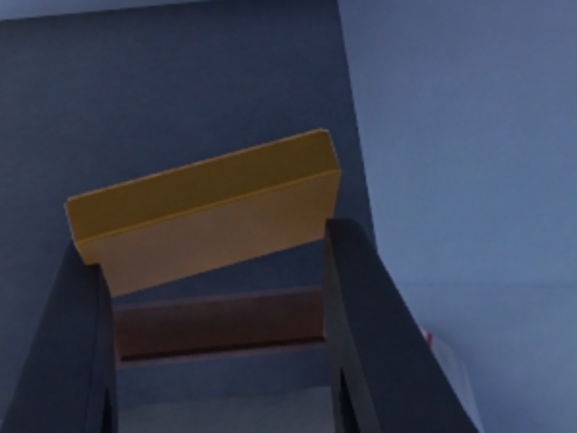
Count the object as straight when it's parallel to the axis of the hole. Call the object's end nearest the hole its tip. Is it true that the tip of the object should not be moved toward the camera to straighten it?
No
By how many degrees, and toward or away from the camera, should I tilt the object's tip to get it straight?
12 degrees, toward the camera.
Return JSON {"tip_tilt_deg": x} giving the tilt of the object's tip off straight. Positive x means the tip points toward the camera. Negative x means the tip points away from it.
{"tip_tilt_deg": -12}
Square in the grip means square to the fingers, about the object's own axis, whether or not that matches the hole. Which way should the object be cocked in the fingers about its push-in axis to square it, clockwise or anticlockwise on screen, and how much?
clockwise, 12°
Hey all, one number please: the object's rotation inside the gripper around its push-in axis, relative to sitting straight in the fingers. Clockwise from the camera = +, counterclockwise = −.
-12°
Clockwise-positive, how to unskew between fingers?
+12°
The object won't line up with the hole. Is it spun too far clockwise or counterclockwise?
It's spun 10° too far counterclockwise.
